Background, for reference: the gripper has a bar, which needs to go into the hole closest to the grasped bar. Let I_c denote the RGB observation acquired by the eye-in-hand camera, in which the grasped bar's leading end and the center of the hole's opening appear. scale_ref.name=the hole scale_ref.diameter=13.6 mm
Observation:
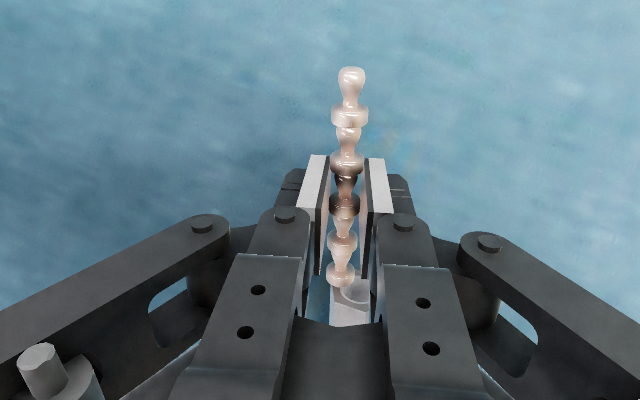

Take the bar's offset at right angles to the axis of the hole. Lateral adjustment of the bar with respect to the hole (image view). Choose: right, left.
Right
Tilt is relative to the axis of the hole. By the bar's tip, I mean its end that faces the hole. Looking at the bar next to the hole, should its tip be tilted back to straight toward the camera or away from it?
Its tip should be tilted back toward the camera.
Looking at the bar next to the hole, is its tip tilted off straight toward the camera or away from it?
Its tip is tilted off away from the camera.
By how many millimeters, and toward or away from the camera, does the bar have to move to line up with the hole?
4 mm toward the camera.
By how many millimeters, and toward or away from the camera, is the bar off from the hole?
4 mm away from the camera.
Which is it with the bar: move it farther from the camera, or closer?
Move it closer to the camera, 4 mm.
